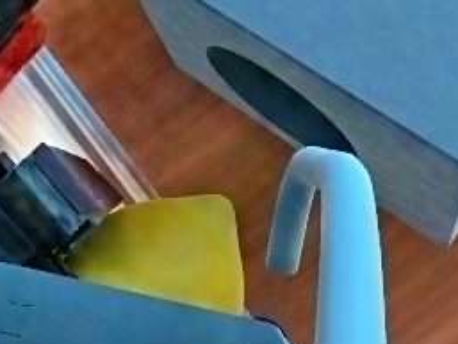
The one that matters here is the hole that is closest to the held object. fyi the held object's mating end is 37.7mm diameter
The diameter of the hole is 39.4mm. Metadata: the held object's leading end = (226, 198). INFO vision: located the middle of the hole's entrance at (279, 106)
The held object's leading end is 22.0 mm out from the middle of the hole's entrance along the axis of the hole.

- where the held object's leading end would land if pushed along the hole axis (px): (287, 118)

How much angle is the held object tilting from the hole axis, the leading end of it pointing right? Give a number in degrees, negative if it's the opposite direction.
1

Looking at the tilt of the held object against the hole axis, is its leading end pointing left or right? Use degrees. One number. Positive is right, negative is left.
1
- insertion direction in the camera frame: [0.63, -0.75, 0.22]
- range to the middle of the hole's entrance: 17.8 cm
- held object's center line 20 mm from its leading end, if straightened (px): (168, 275)
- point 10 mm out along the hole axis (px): (251, 142)

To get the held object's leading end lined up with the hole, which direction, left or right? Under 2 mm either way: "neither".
left

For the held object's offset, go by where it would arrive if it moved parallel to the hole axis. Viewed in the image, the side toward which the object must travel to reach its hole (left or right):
Left
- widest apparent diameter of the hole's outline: 188 px
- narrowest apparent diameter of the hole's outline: 40 px
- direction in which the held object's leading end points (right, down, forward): [0.64, -0.74, 0.22]
